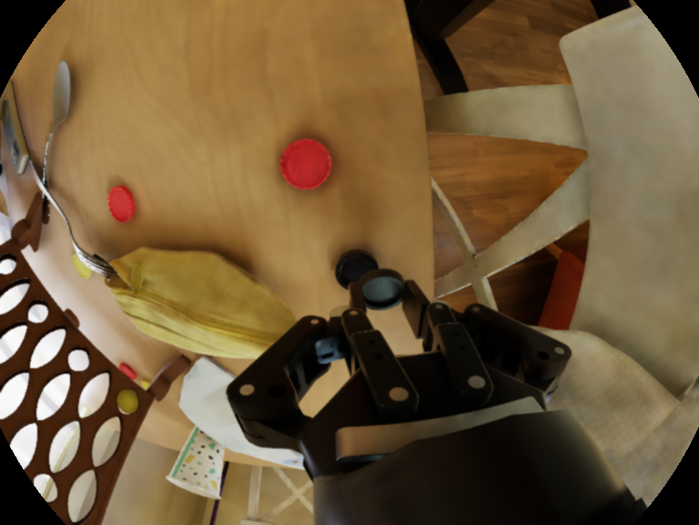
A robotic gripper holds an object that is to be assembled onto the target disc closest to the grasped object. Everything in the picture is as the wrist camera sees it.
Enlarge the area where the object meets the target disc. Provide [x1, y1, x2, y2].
[290, 210, 450, 370]
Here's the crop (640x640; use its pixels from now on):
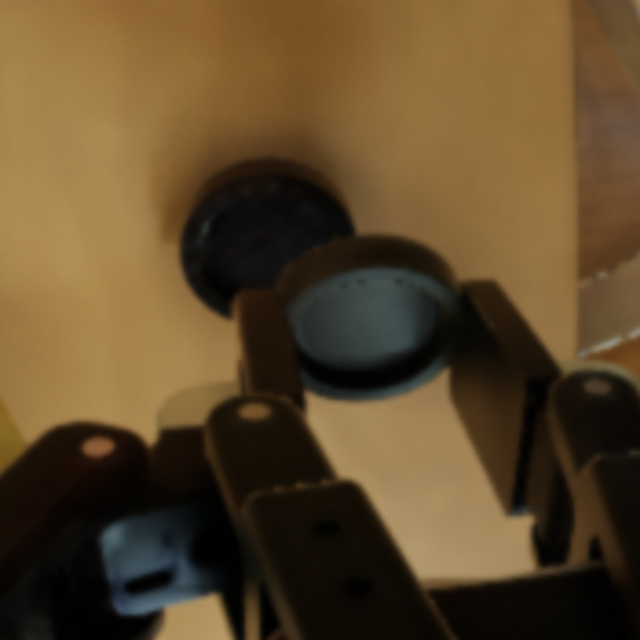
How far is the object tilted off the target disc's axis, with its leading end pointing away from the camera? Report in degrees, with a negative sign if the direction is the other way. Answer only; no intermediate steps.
-11
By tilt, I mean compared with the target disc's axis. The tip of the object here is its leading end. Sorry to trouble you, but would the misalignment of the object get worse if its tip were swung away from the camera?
No
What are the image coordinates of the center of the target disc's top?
[269, 255]
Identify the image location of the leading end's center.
[364, 305]
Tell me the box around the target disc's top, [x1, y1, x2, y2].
[179, 174, 358, 328]
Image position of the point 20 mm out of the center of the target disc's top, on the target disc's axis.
[273, 318]
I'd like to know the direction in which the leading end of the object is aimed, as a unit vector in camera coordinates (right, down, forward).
[-0.03, -0.63, 0.77]
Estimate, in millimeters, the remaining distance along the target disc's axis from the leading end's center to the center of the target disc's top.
17.2 mm
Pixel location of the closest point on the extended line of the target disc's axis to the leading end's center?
[272, 309]
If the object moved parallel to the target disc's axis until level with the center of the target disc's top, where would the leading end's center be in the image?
[354, 252]
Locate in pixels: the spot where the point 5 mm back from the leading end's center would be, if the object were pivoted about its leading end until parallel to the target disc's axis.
[367, 323]
